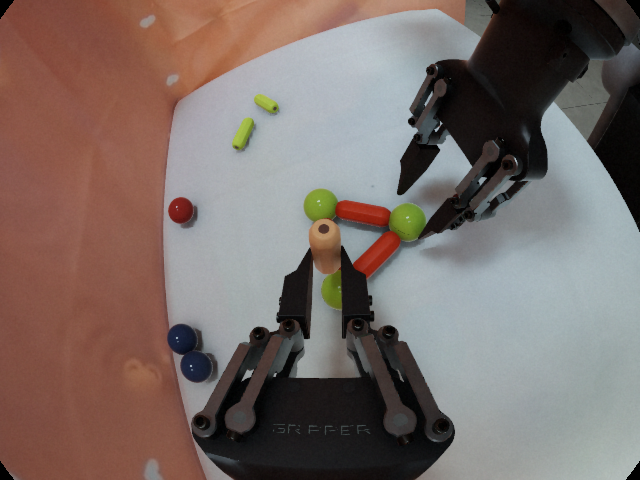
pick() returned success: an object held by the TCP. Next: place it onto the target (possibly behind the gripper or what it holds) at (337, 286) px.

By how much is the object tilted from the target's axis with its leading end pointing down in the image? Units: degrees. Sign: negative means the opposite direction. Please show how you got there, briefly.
Leading end at [329, 278]
50 mm back along its center line: [326, 251]
If it were straight, that would be at [311, 261]
The difference has a component of 10.3 px up in the image
At about 1.55 px/mm, that's 10.3 / 1.55 = 6.6 mm
Its back end leans asin(6.6 / 50) = 8° that way, so its leading end points down in the image
So: 8
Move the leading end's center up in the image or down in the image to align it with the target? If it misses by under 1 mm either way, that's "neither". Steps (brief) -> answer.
Leading end at [329, 278], target at [337, 286]
Gap along the axis ≈ 3.1 mm
Pushed straight on, it lands at [330, 279]
Its miss has a component of 7.7 px up in the image
Scale that way ≈ 1.23 px/mm
Offset = 7.7 / 1.23 = 6.3 mm
So: down
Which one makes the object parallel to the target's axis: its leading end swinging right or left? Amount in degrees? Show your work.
Leading end at [329, 278]
50 mm back along its center line: [326, 251]
If it were straight, that would be at [311, 261]
The difference has a component of 14.0 px right
At about 1.57 px/mm, that's 14.0 / 1.57 = 8.9 mm
Its back end leans asin(8.9 / 50) = 10° that way, so its leading end points left
So: right, 10°
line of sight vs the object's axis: 20°
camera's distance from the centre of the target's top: 21.3 cm
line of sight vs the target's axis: 15°
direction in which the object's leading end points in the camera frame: [0.08, 0.47, 0.88]
